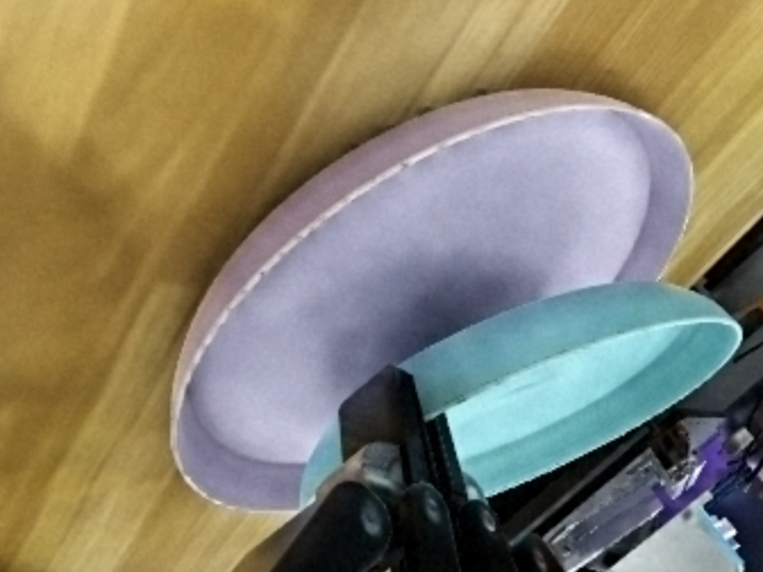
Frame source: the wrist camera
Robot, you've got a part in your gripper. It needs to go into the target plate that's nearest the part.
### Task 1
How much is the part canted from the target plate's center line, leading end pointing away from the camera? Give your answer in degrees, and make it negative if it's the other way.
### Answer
-2

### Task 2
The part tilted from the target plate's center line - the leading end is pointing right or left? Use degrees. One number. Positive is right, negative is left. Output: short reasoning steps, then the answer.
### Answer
Leading end at (517, 390)
20 mm back along its center line: (535, 433)
If it were straight, that would be at (543, 428)
The difference has a component of 9.7 px left
At about 2.42 px/mm, that's 9.7 / 2.42 = 4.0 mm
Its back end leans asin(4.0 / 20) = 12° that way, so its leading end points right
Answer: 12

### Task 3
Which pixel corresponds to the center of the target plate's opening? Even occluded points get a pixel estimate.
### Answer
(486, 347)

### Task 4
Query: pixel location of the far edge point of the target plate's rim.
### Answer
(529, 410)

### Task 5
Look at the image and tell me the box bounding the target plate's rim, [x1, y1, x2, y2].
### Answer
[179, 112, 689, 510]

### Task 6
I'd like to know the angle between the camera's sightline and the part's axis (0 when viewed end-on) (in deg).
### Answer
74

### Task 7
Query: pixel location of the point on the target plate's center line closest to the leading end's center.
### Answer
(516, 390)

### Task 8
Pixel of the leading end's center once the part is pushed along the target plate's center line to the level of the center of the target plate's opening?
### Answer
(487, 346)
